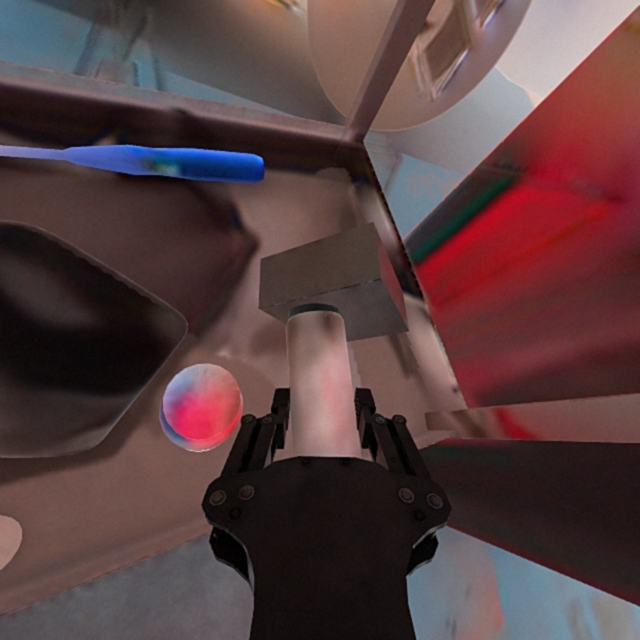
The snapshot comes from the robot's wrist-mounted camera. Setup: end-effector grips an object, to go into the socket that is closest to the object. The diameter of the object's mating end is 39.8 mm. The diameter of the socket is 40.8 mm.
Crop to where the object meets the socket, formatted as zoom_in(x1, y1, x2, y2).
zoom_in(180, 160, 480, 460)
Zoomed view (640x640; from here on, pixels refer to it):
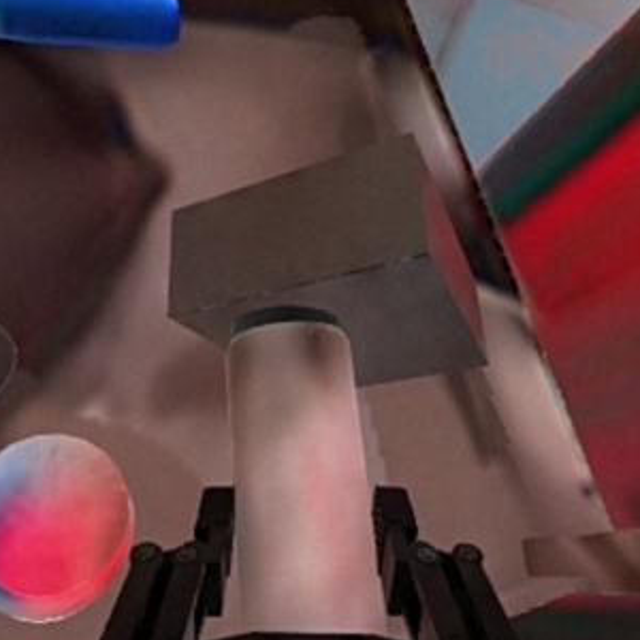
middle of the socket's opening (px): (286, 329)
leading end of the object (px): (286, 339)
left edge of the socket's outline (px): (228, 331)
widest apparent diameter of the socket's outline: 111 px
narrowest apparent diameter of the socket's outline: 43 px
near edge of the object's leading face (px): (286, 321)
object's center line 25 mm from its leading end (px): (294, 418)
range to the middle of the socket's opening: 21.2 cm
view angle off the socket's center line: 68 deg
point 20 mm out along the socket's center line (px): (288, 382)
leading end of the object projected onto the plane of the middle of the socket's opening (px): (285, 302)
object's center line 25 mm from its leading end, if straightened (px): (289, 417)
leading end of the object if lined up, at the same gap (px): (287, 363)
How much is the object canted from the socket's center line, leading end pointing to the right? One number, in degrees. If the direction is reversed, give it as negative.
-3
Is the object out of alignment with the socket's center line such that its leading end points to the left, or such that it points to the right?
left
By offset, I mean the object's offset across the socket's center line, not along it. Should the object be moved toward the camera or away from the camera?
away from the camera
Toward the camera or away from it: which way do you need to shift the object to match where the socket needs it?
Away
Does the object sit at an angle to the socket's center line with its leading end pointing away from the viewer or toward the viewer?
toward
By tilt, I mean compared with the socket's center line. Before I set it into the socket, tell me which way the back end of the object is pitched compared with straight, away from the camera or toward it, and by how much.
Away from the camera by 5°
